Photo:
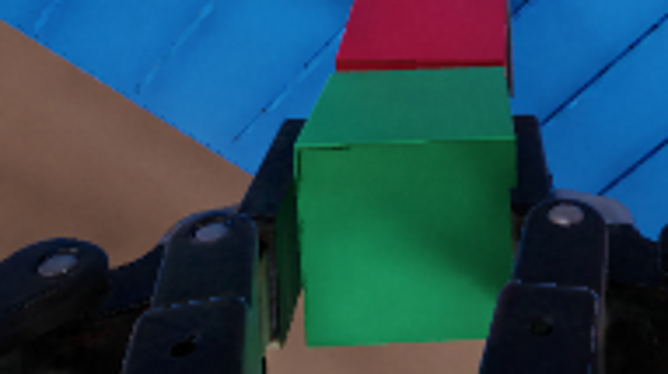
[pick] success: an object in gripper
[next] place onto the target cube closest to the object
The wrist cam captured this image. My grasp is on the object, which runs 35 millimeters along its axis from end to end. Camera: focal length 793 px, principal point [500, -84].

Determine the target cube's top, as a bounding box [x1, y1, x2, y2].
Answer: [333, 60, 506, 192]
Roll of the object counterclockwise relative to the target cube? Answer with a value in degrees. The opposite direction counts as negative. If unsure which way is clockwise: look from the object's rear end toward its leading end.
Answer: 0.8
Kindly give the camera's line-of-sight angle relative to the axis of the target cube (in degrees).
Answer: 40.2 degrees
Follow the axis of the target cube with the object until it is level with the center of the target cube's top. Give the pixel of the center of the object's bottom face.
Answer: [423, 128]
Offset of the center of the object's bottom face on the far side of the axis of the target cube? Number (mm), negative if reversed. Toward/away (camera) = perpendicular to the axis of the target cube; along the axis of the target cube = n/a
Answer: -0.1
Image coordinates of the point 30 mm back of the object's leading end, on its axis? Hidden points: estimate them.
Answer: [411, 228]
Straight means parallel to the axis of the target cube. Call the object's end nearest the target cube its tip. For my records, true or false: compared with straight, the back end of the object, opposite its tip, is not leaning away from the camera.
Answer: True
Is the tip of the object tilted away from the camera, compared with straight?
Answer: Yes
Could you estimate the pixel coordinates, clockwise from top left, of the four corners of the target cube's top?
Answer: [333, 60], [506, 60], [506, 192], [347, 192]
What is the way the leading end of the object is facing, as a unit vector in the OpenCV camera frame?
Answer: [-0.04, -0.14, 0.99]
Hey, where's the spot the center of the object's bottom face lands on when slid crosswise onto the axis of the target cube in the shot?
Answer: [420, 151]
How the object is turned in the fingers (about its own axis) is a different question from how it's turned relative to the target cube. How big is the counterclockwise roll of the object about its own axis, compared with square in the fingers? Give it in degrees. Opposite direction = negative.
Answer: -1.2
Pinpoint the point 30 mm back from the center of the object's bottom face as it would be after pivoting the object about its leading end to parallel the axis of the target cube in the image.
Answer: [405, 271]
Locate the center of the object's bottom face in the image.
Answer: [421, 150]
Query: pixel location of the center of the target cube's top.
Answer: [423, 129]
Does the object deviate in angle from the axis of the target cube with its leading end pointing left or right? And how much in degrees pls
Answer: 0.0 degrees
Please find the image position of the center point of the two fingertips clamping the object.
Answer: [420, 168]
